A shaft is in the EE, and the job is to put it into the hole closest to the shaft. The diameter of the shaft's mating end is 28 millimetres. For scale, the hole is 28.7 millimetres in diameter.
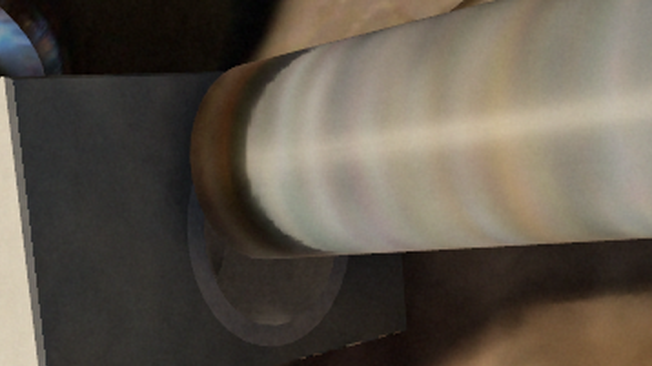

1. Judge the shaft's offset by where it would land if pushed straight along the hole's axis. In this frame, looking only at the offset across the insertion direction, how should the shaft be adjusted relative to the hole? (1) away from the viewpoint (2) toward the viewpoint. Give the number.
1
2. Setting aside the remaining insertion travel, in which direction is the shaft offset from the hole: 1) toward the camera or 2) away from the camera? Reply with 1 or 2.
1
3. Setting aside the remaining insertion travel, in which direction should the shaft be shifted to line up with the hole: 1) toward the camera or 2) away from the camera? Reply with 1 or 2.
2
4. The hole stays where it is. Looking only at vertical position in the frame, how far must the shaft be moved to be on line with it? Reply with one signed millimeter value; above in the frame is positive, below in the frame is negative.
-10.0 mm
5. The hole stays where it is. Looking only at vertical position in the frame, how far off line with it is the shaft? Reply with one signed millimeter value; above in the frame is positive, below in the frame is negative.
+10.0 mm
